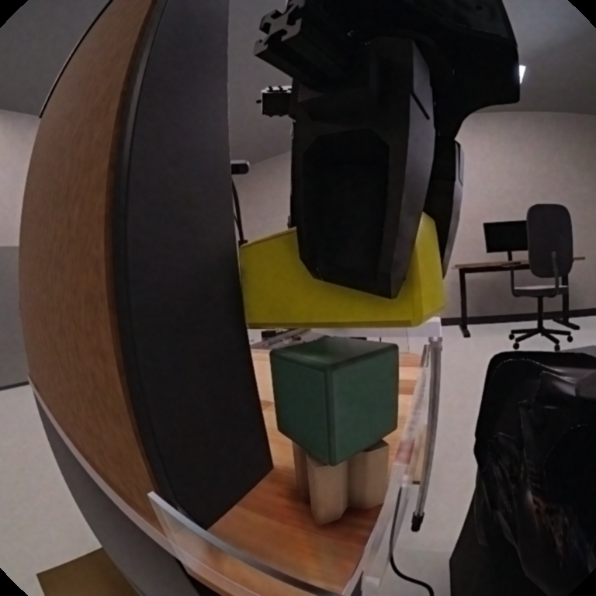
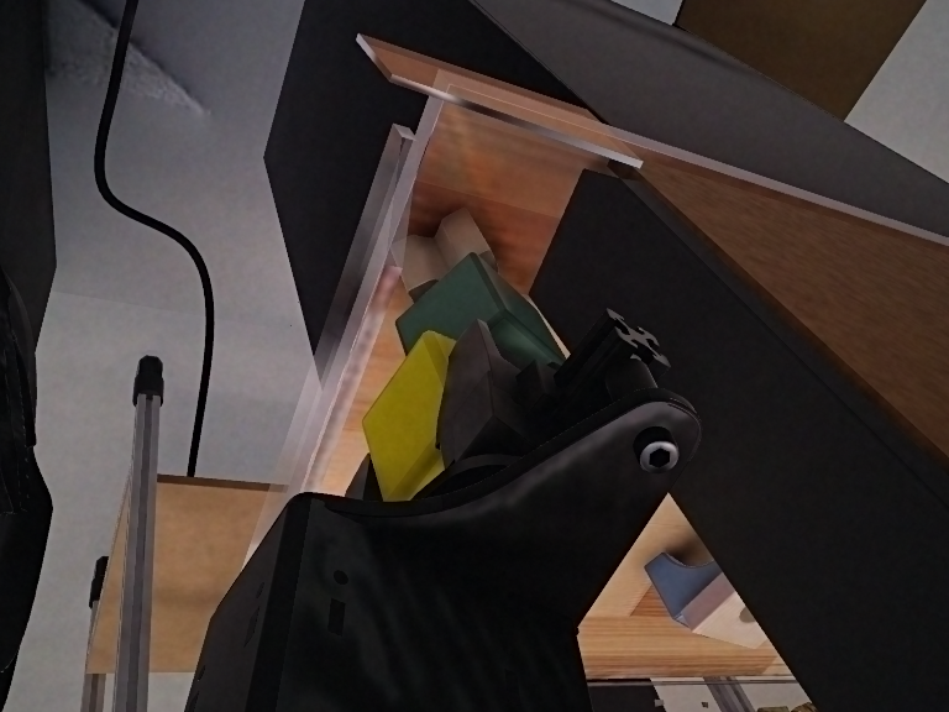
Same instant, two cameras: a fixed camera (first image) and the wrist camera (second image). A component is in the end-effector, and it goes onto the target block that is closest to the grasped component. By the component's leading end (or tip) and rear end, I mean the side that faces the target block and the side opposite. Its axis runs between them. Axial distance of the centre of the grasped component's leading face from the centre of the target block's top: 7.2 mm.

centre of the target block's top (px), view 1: (332, 347)
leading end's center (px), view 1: (340, 321)
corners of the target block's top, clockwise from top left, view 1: (267, 349), (335, 334), (400, 342), (327, 367)
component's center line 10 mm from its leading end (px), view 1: (337, 289)
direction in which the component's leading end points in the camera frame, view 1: [0.10, 0.99, 0.01]
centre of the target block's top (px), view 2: (497, 381)
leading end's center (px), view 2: (494, 411)
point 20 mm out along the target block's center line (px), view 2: (523, 435)
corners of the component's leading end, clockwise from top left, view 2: (424, 324), (617, 404), (551, 481), (357, 420)
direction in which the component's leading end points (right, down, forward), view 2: [-0.29, -0.59, 0.75]
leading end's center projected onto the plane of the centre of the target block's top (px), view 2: (486, 393)
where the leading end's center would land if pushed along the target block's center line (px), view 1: (341, 344)
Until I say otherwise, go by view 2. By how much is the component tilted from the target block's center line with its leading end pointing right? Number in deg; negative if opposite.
-1
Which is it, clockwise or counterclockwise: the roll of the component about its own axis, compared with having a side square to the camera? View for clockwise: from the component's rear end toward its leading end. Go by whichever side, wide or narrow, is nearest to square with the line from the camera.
counterclockwise
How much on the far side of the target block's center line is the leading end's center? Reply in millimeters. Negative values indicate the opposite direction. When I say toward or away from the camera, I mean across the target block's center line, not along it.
1.9
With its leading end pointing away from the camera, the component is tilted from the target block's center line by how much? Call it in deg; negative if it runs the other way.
-1
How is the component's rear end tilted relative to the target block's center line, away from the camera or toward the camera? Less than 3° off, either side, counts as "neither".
neither
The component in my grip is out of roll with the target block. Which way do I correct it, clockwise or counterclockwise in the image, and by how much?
Clockwise, by 14°.
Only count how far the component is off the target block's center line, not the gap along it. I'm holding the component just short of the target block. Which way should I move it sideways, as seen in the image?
Right.
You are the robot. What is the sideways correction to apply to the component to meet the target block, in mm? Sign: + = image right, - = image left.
+3.8 mm
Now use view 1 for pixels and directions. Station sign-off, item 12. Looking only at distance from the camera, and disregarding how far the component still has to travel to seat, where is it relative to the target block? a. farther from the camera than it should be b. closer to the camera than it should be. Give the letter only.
a
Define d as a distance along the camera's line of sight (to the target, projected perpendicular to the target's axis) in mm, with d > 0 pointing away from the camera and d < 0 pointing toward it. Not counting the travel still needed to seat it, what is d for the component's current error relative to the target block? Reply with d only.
3.2
